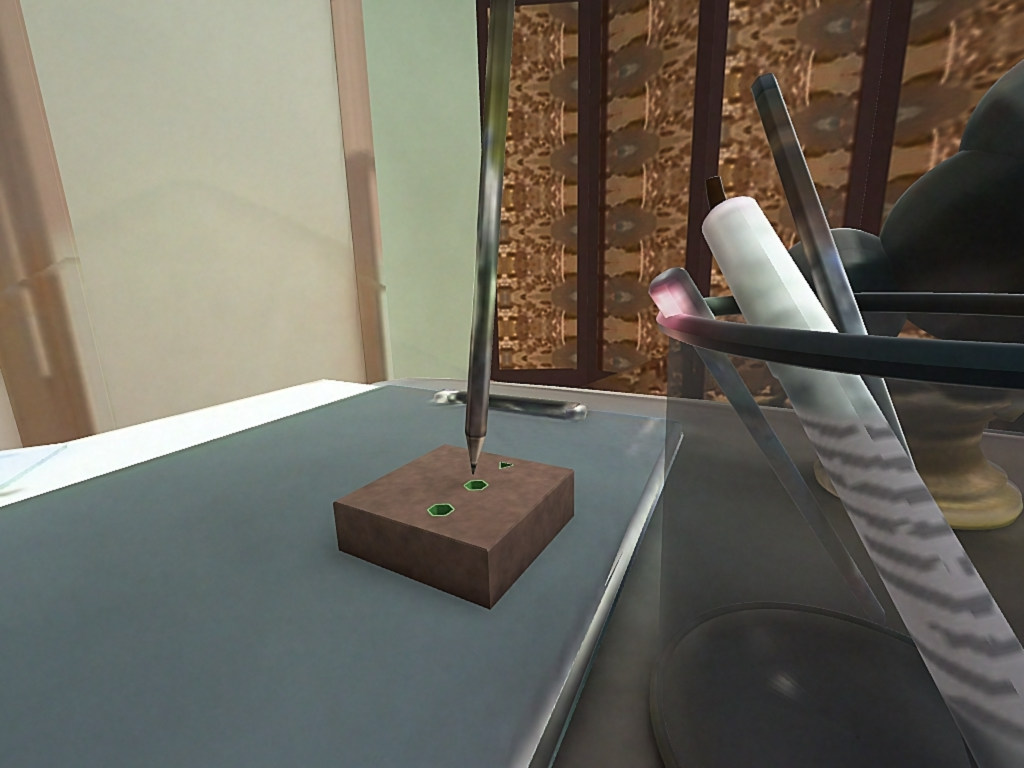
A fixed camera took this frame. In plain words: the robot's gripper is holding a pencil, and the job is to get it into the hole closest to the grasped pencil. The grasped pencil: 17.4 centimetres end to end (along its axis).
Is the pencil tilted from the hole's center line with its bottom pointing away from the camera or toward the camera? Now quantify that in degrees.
Toward, 5 degrees
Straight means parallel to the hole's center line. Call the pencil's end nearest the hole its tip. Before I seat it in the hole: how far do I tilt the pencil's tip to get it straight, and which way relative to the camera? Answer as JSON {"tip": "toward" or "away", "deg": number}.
{"tip": "away", "deg": 5}
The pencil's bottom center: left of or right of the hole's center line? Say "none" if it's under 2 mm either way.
none
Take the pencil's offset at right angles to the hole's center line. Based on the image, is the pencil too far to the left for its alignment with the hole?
Yes
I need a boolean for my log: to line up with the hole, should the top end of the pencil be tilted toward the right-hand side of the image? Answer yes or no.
no
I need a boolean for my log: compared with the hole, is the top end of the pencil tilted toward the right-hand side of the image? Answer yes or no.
yes
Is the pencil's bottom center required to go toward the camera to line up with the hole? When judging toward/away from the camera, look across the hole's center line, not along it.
No
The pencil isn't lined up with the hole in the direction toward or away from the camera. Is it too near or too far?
Too near
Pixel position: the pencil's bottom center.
x=473, y=474
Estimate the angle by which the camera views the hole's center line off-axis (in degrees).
65 degrees
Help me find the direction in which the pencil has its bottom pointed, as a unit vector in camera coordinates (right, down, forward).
[-0.07, 0.99, 0.14]
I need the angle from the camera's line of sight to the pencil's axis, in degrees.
71 degrees
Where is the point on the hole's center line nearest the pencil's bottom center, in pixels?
x=475, y=471
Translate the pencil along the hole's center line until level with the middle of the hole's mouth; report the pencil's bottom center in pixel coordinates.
x=473, y=488
